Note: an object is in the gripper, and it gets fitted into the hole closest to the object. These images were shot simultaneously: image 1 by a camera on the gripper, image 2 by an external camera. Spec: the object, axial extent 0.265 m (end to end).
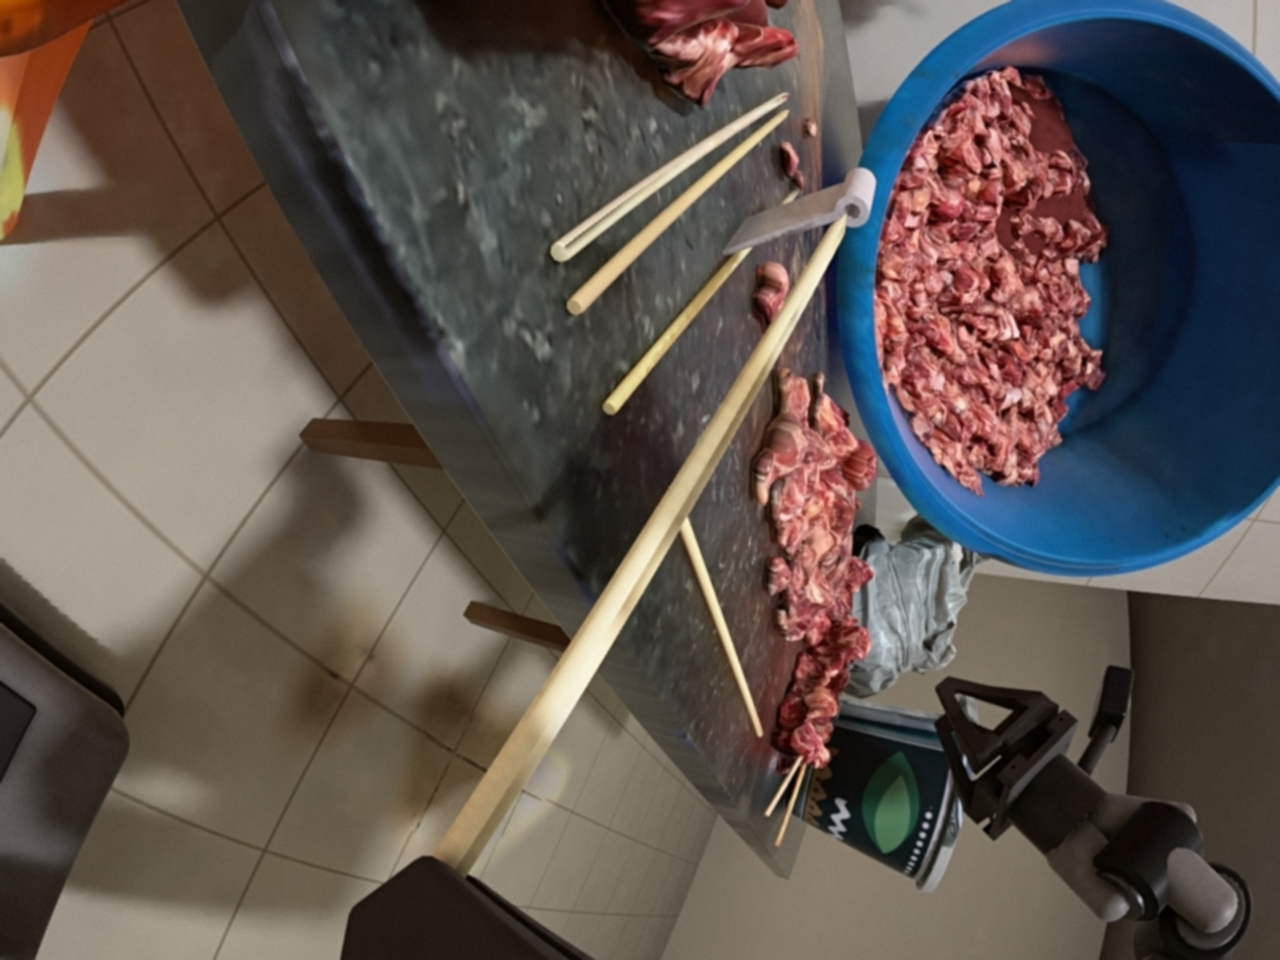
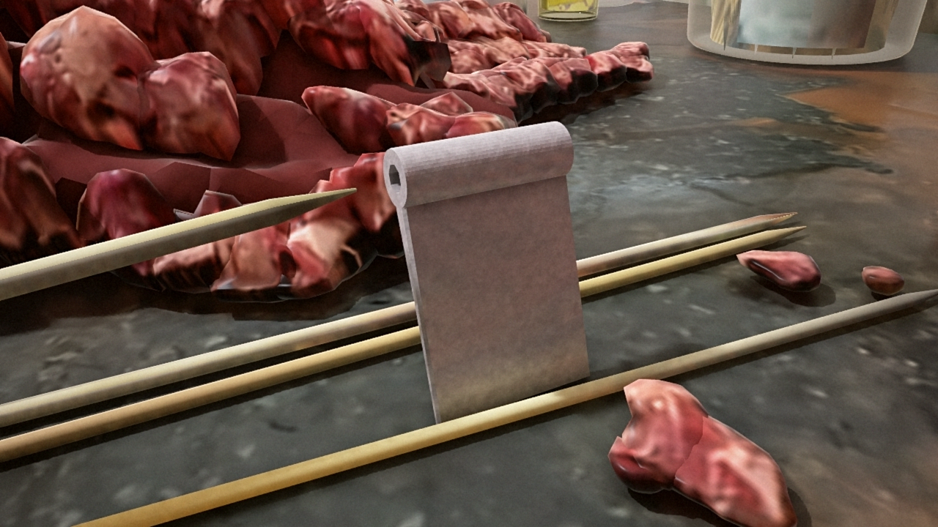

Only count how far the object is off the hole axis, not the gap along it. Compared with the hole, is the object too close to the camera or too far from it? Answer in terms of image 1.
Too close
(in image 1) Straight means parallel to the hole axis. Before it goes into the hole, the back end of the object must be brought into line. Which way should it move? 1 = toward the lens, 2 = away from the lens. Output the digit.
1
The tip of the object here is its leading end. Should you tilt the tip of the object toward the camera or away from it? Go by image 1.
away
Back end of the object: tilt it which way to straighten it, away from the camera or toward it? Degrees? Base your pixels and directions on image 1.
Toward the camera, 2°
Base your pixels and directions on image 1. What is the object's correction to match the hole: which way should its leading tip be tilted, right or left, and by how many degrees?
Left, 4 degrees
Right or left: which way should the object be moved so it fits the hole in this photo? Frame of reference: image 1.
right
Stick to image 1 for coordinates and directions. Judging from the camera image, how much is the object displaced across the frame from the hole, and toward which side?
2 mm toward the left
